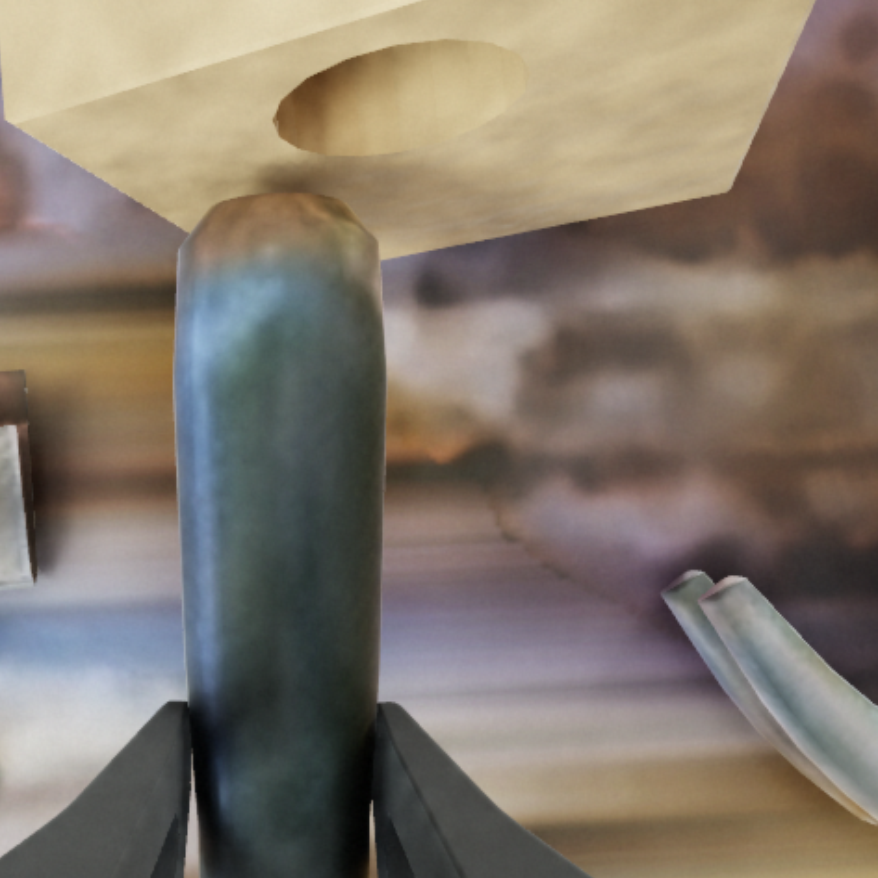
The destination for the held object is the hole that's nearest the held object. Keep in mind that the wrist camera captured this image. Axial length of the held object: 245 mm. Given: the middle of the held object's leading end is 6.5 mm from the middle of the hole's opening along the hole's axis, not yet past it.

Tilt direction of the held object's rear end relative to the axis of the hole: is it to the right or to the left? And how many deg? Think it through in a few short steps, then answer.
Leading end at [277, 211]
50 mm back along its center line: [281, 589]
If it were straight, that would be at [312, 592]
The difference has a component of 34.0 px to the left
At about 7.56 px/mm, that's 34.0 / 7.56 = 4.5 mm
Its rear end leans asin(4.5 / 50) = 5° that way, so its leading end points to the right
Answer: left, 5°
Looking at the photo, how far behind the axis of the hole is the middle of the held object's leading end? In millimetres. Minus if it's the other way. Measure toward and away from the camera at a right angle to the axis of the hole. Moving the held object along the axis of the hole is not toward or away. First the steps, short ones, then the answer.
Leading end at [277, 211], hole at [397, 105]
Gap along the axis ≈ 6.5 mm
Pushed straight in, it lands at [273, 162]
Its miss has a component of 40.1 px away from the viewer
Scale that way ≈ 3.64 px/mm
Offset = 40.1 / 3.64 = 11.0 mm
Answer: 11.0
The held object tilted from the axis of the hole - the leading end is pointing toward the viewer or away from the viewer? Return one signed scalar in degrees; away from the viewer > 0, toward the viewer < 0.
-5
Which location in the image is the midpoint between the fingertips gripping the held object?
[282, 737]
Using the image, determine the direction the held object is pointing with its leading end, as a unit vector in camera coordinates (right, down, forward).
[-0.01, -1.00, -0.06]
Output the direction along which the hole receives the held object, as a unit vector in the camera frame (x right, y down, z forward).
[-0.09, -1.00, 0.03]
